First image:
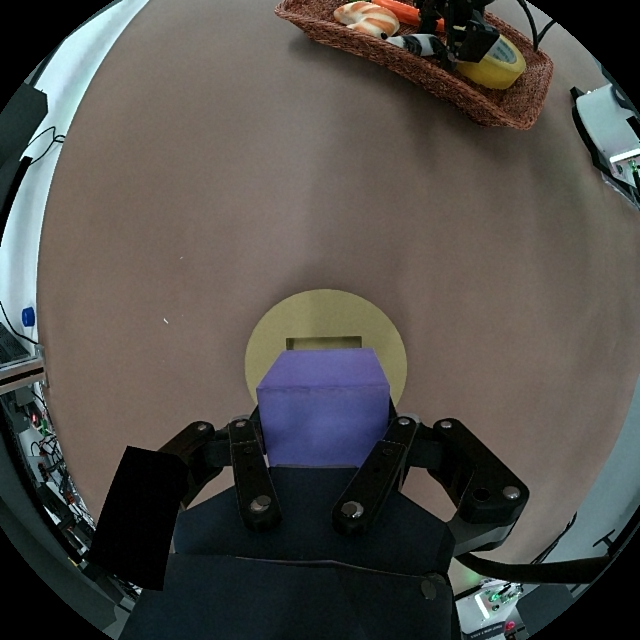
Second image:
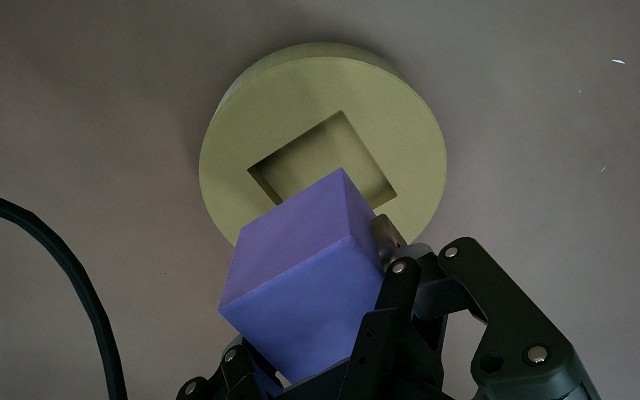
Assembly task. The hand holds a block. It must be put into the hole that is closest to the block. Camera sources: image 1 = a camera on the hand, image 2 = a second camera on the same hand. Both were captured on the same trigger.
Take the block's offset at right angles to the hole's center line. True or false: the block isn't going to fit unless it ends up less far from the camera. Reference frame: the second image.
True
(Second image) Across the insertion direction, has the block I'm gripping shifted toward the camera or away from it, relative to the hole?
It has shifted away from the camera.
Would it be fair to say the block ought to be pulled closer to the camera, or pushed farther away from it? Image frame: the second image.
pulled
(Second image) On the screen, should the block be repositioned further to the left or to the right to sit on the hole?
It should be repositioned further to the right.
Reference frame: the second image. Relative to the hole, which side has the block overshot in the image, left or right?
Left
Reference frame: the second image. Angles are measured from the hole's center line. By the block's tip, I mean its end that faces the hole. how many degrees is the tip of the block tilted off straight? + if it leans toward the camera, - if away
-3°
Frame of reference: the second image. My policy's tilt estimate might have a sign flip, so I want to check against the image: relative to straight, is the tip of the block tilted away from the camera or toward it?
The tip is tilted away from the camera.
